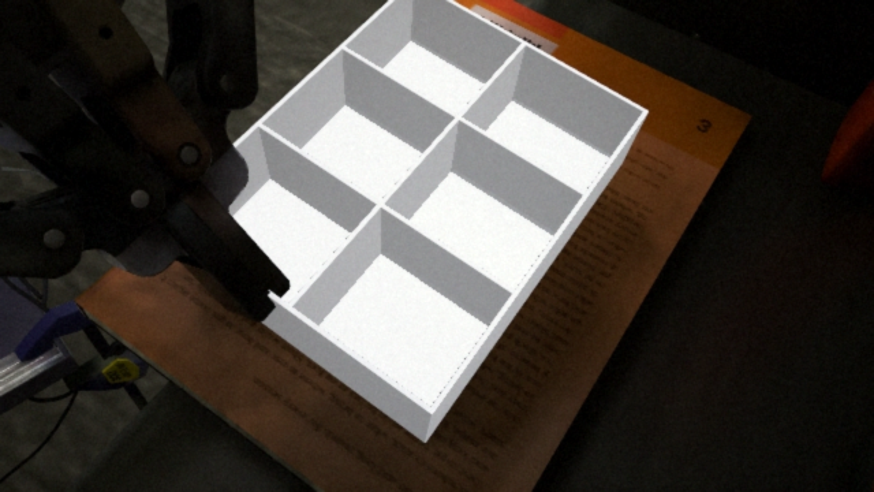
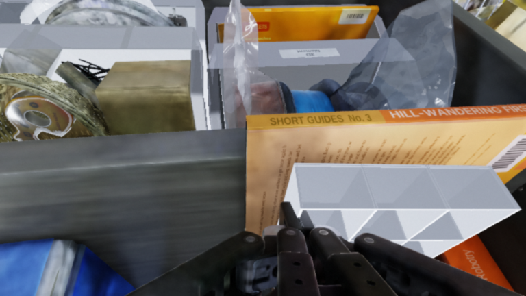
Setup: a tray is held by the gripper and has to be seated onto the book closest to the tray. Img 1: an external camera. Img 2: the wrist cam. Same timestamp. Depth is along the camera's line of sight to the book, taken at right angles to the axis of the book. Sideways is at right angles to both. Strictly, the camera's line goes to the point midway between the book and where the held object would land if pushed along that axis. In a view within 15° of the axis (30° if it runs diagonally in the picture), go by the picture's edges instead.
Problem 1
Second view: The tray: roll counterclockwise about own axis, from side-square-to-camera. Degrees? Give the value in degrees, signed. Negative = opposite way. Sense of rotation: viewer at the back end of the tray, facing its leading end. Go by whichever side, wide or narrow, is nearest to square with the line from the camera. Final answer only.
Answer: -27
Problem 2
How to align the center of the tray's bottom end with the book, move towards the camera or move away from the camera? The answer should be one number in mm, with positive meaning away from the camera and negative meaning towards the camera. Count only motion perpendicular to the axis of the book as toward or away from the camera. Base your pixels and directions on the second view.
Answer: +15.8
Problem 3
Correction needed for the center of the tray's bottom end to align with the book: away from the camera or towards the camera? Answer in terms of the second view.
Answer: away
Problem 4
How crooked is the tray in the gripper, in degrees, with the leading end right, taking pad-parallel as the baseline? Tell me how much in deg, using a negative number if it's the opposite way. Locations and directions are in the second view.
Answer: -2
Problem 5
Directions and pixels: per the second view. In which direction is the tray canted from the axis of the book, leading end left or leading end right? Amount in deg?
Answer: 6° right
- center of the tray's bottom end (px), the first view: (416, 210)
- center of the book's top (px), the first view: (461, 193)
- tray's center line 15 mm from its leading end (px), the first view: (418, 185)
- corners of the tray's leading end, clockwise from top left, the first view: (180, 264), (409, 40), (621, 164), (425, 443)
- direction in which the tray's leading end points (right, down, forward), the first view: [-0.08, 0.47, 0.88]
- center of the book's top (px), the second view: (387, 189)
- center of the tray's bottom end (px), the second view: (366, 200)
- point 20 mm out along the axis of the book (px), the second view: (399, 214)
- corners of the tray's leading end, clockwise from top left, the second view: (293, 162), (490, 165), (414, 226), (276, 226)
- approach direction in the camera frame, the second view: [-0.13, -0.75, 0.65]
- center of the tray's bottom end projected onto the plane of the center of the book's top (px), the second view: (361, 189)
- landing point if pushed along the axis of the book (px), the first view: (414, 228)
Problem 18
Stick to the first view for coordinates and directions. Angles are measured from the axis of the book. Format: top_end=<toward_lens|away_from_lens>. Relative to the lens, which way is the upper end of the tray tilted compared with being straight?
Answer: top_end=toward_lens
